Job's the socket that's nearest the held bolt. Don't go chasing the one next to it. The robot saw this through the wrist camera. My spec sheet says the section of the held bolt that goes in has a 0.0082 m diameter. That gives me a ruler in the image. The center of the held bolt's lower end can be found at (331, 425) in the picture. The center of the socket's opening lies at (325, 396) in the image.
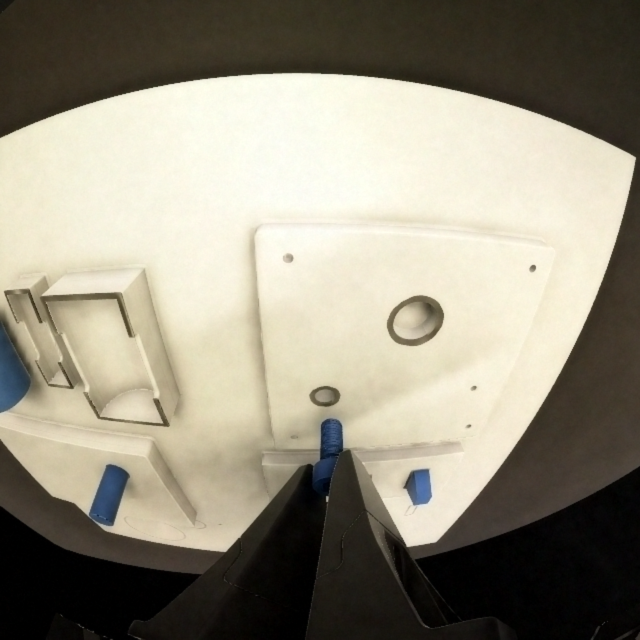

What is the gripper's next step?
Tilt the held bolt's rear end 3° right and 5° to the far side, pivoting on its leading end. Shift the held bolt 2 mm left. Then guide it straight in.
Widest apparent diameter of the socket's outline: 21 px
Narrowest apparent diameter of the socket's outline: 14 px
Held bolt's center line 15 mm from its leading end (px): (331, 456)
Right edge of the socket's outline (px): (335, 395)
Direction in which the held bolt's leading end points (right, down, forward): [0.02, -0.49, 0.87]
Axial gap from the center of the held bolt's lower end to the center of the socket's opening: 16 mm
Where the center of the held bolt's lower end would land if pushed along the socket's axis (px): (329, 396)
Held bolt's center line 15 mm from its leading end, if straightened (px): (334, 458)
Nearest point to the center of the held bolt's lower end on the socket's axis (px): (327, 426)
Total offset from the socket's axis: 2 mm
